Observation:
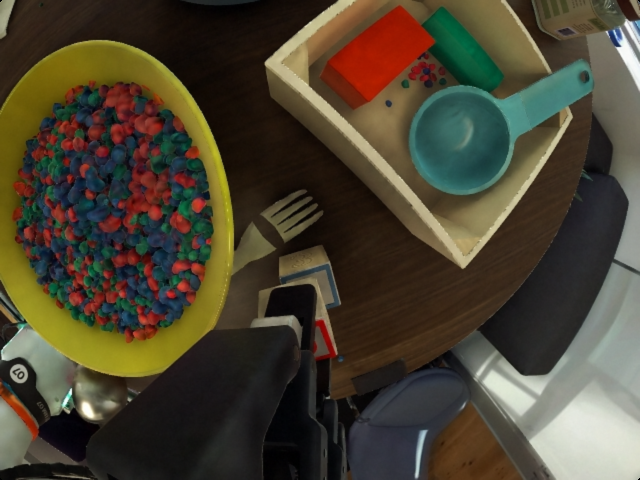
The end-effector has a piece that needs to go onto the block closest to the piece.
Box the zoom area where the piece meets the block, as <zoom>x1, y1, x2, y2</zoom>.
<zoom>200, 210, 370, 380</zoom>
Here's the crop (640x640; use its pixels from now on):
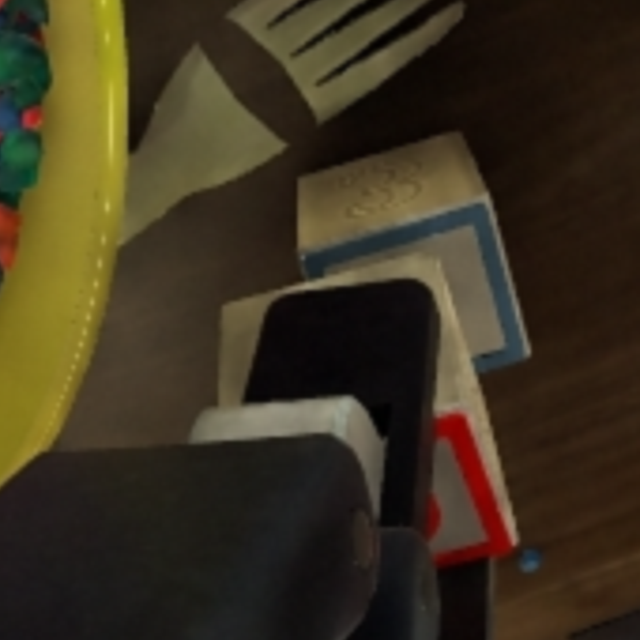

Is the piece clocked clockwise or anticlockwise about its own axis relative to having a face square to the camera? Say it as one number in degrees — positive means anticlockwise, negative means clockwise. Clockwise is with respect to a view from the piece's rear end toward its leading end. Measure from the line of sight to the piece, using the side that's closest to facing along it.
+12.1

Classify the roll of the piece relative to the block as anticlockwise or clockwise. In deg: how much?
0.6° anticlockwise

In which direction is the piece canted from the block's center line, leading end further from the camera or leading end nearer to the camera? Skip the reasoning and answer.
nearer

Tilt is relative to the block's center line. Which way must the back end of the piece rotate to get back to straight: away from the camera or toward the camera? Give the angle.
Toward the camera, 11.9°
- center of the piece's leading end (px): [357, 351]
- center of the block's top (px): [418, 311]
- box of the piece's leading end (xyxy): [218, 243, 482, 443]
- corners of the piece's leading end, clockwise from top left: [218, 302], [433, 243], [482, 393], [292, 443]
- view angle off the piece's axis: 43.2°
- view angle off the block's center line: 29.6°
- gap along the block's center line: 10.1 mm
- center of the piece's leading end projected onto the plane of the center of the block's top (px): [353, 317]
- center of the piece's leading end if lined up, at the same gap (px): [426, 345]
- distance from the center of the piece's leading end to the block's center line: 9.8 mm
